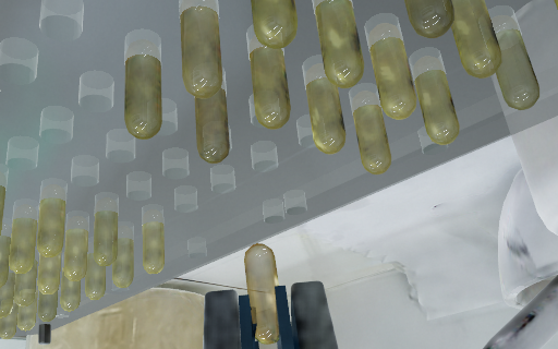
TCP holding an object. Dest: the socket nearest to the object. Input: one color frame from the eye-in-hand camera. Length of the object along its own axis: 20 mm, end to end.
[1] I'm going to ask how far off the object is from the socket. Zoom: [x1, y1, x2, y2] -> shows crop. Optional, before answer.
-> [100, 9, 440, 349]
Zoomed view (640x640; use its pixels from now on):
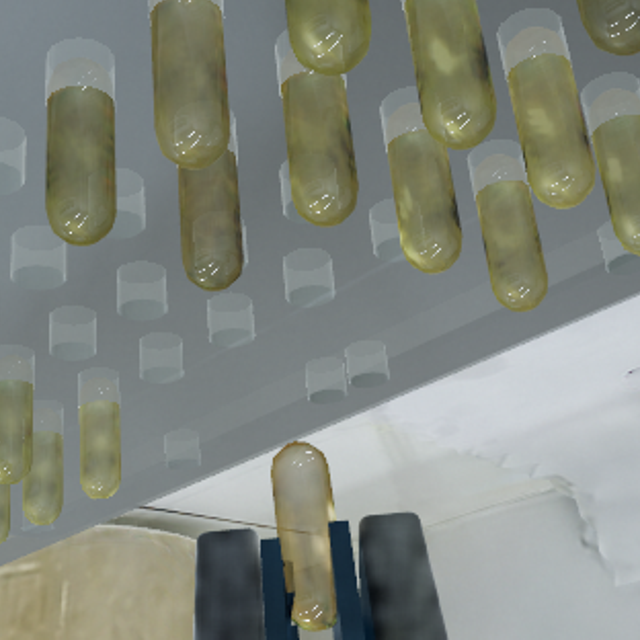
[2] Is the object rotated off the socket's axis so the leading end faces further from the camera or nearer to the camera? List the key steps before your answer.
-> If it were straight, the object would be seen about 71° from end-on
It's seen about 66° from end-on
Its tail end leans 71 - 66 = 5° nearer to the camera, so its leading end points further from the camera
Final answer: Further
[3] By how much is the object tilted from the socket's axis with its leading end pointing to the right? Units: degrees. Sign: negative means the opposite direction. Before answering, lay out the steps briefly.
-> Leading end at (296, 443)
10 mm back along its center line: (307, 535)
If it were straight, that would be at (305, 538)
The difference has a component of 3.1 px to the right
At about 10.0 px/mm, that's 3.1 / 10.0 = 0.3 mm
Its tail end leans asin(0.3 / 10) = 2° that way, so its leading end points to the left
Final answer: -2
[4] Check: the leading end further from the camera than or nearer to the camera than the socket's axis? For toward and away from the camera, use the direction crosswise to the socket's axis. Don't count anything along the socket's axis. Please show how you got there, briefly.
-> Leading end at (296, 443), socket at (311, 209)
Gap along the axis ≈ 26.3 mm
Pushed straight in, it lands at (276, 226)
Its miss has a component of 12.9 px further from the camera
Scale that way ≈ 4.5 px/mm
Offset = 12.9 / 4.5 = 2.9 mm
Final answer: Further
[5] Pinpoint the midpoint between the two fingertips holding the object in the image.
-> (312, 586)
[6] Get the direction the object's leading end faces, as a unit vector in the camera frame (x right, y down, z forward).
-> [-0.13, -0.85, 0.50]
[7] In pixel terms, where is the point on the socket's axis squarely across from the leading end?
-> (335, 430)
